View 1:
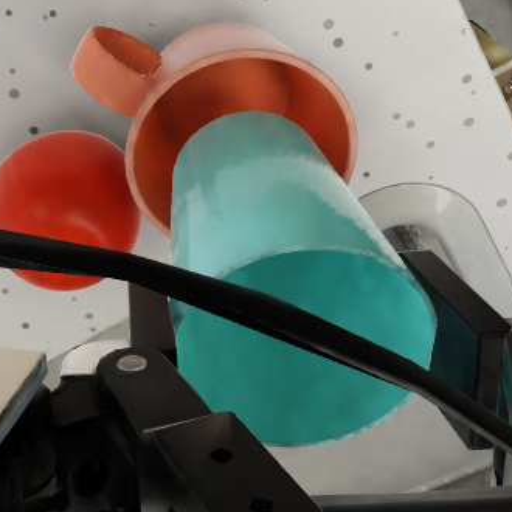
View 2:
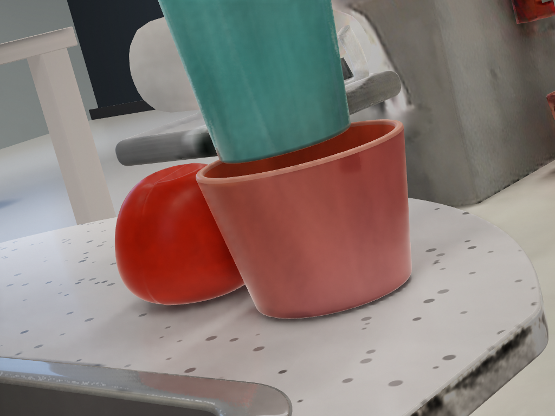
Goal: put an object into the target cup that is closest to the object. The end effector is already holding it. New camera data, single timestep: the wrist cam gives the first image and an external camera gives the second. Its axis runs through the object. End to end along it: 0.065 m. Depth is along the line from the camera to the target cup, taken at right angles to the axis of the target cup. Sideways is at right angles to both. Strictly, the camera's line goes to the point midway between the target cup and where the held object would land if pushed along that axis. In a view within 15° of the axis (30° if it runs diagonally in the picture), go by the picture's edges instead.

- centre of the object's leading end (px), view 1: (246, 175)
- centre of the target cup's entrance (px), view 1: (241, 160)
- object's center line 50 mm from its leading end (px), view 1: (283, 302)
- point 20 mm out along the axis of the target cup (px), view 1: (254, 201)
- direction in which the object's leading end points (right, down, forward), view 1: [0.01, -0.52, 0.86]
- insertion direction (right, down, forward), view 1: [0.00, -0.51, 0.86]
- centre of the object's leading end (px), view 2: (285, 144)
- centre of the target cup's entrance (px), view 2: (298, 147)
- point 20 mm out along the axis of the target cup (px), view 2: (280, 76)
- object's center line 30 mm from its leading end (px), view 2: (256, 36)
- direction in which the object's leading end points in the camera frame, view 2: [0.26, 0.95, 0.19]
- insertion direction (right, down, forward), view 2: [0.25, 0.95, 0.20]
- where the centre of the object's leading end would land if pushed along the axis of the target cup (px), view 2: (287, 151)
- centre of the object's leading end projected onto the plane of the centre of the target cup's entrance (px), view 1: (244, 172)
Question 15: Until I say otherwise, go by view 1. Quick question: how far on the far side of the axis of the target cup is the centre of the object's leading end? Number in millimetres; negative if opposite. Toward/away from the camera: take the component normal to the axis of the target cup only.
3.6
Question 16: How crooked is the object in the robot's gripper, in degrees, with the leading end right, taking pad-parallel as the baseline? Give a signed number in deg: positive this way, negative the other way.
1
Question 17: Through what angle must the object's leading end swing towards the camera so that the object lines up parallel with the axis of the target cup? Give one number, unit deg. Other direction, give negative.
-1
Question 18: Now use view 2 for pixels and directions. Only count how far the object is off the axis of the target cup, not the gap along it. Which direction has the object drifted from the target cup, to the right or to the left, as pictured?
It has drifted to the left.
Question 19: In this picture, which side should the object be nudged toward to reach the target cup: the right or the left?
It should be nudged toward the right.
